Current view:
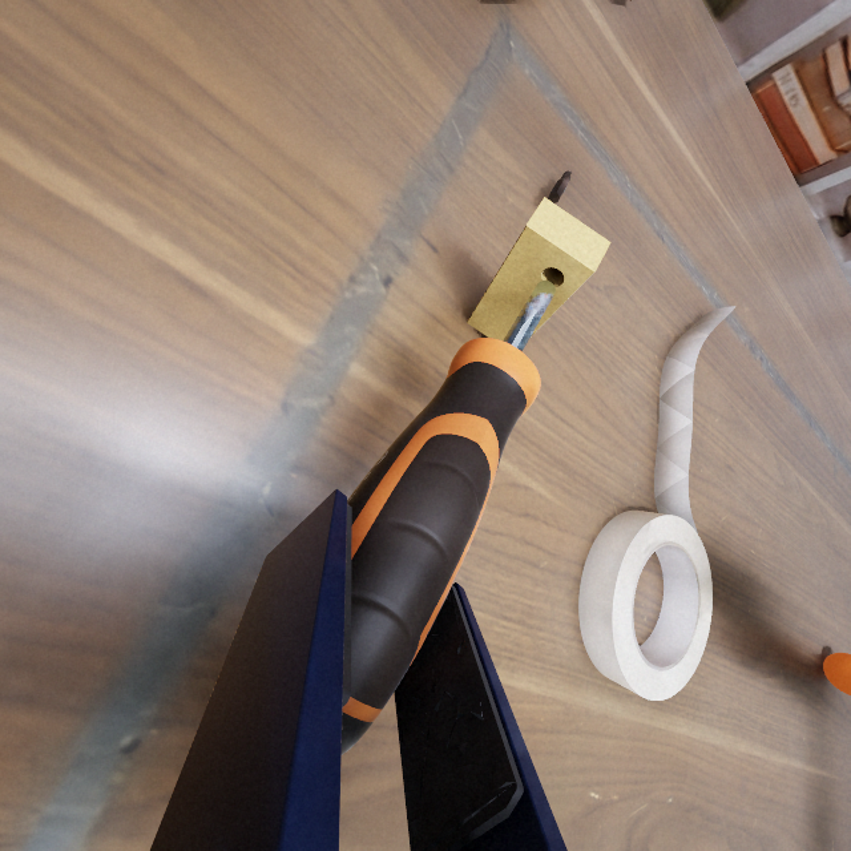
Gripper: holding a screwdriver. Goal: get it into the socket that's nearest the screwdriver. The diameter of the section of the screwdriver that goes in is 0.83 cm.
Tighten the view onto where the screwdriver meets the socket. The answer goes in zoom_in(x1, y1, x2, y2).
zoom_in(470, 220, 610, 360)
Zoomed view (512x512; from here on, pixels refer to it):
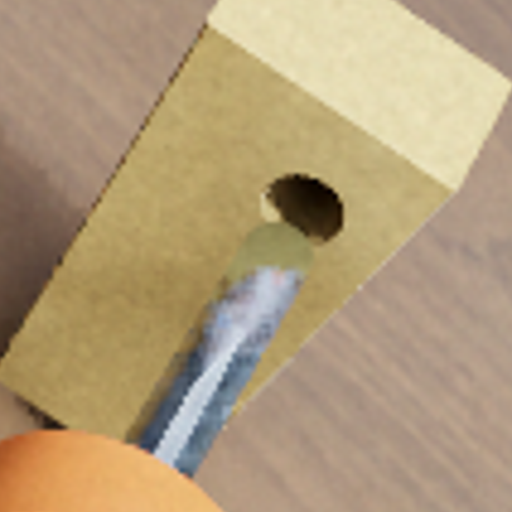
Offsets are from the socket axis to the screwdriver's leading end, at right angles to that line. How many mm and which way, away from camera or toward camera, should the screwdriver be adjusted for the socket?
2.0 mm toward the camera.
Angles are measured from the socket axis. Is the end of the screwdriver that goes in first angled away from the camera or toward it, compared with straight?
away
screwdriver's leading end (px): [278, 253]
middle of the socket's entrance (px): [302, 210]
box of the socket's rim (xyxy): [261, 174, 344, 245]
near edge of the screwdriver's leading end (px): [294, 225]
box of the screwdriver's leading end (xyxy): [242, 221, 314, 284]
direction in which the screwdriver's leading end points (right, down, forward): [0.49, -0.75, 0.44]
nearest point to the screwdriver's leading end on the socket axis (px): [284, 241]
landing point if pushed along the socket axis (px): [295, 222]
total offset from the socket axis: 2.0 mm
